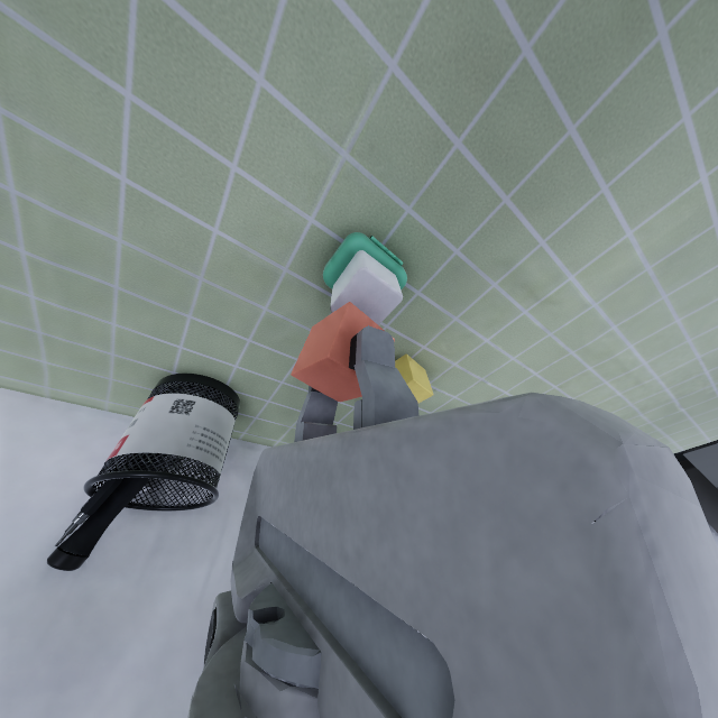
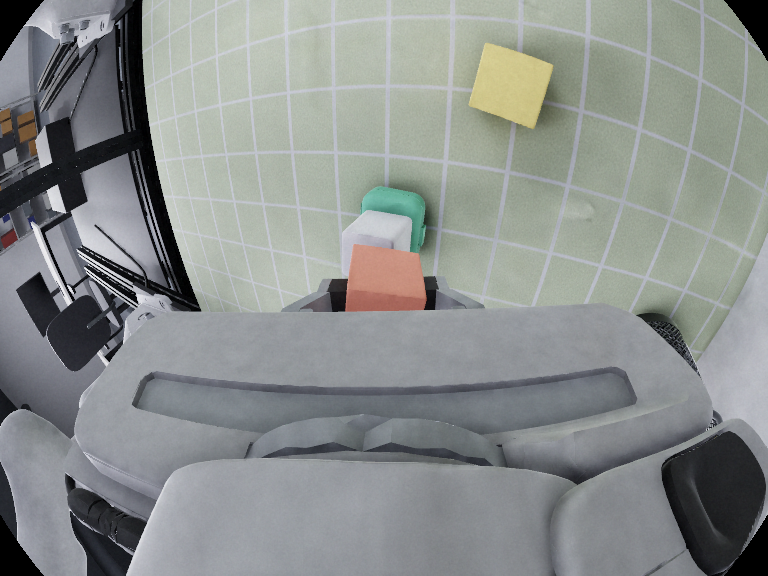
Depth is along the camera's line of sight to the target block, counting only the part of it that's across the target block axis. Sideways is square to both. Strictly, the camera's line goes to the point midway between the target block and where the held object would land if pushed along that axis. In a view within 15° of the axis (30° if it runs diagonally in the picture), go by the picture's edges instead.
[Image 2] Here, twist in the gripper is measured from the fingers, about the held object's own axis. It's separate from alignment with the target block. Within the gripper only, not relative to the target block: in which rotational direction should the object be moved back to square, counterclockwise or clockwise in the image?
Counterclockwise
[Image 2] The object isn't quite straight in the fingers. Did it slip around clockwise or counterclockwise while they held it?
It slipped around clockwise, 10 degrees.
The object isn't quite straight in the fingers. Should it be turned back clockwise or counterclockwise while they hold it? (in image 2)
It should be turned back counterclockwise, 10 degrees.
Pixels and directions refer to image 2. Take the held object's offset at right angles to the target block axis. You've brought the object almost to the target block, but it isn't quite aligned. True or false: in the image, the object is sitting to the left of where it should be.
False
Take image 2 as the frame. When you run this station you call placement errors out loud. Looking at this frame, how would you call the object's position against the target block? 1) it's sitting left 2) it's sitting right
2
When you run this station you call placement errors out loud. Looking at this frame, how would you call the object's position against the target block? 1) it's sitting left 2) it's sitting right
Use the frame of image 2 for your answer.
2
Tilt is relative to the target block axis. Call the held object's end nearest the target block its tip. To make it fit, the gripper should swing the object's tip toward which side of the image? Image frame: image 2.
Right
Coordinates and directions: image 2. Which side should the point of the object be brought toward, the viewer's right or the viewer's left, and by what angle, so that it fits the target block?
The viewer's right, 21°
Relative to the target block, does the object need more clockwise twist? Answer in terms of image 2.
No.
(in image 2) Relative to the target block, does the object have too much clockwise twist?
Yes.
